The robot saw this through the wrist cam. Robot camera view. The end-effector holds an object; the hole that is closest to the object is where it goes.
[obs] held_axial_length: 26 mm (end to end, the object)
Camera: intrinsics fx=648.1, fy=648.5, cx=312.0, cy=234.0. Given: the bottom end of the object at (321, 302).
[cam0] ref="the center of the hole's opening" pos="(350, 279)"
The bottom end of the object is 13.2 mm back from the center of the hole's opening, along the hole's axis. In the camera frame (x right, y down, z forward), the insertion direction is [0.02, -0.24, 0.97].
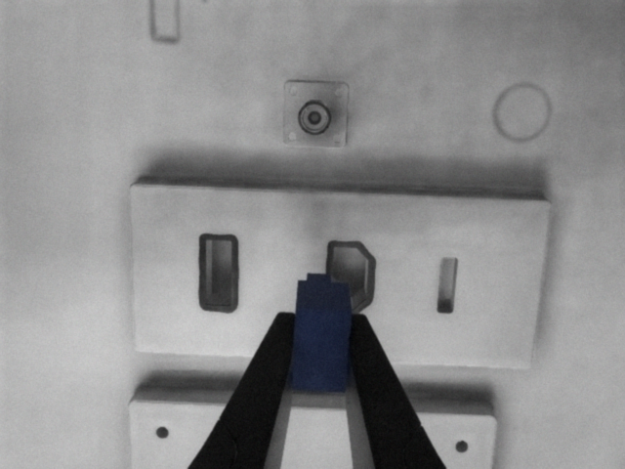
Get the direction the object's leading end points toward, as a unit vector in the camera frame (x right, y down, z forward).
[0.01, -0.32, 0.95]
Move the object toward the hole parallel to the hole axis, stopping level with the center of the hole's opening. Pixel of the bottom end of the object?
(321, 286)
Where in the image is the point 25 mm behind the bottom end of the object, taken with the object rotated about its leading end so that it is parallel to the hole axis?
(320, 340)
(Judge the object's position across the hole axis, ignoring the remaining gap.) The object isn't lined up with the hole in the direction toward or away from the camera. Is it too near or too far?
Too far
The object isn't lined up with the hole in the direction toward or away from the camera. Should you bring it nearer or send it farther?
Nearer
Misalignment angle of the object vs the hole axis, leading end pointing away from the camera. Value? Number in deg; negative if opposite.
-5
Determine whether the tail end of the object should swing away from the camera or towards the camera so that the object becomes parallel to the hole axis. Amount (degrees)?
towards, 5 deg
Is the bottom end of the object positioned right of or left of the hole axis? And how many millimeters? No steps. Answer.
left, 8 mm
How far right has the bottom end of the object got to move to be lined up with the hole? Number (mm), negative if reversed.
+8
